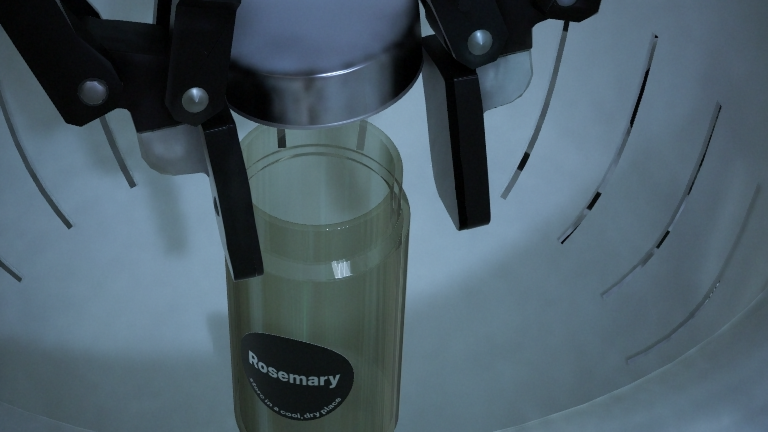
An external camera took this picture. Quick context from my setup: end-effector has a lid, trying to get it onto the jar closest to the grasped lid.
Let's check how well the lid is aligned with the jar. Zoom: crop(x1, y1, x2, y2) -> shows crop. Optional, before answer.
crop(130, 0, 550, 420)
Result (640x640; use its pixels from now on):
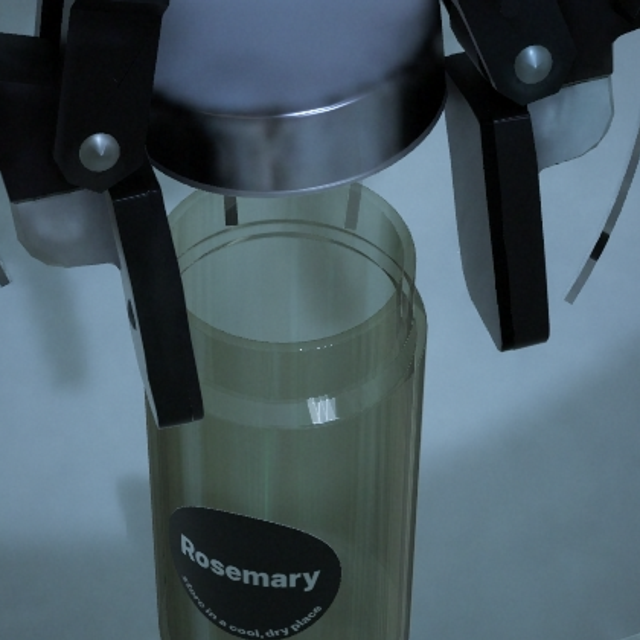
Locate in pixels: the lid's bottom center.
[286, 98]
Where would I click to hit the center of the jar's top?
[284, 254]
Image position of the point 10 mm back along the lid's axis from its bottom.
[278, 38]
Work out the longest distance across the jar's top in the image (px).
263
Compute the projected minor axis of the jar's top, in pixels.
184
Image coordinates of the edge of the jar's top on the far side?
[284, 164]
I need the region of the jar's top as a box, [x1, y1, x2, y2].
[152, 165, 415, 349]
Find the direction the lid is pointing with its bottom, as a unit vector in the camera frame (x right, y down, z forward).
[0.08, 0.75, 0.66]
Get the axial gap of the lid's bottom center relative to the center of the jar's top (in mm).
30.5
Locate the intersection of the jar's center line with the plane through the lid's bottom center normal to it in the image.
[284, 95]
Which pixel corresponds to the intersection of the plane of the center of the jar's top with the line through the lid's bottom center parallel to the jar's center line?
[286, 256]
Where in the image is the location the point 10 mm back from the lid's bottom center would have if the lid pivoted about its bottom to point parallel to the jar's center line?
[286, 41]
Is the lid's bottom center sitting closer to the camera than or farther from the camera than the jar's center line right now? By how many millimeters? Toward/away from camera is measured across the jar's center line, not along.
0.5 mm closer
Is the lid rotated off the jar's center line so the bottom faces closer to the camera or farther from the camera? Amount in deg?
5° closer
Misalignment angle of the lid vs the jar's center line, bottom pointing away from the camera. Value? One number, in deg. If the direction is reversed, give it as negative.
-5
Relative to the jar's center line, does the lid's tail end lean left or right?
Left
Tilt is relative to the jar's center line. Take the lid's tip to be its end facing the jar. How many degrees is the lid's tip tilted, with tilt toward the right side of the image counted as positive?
6°
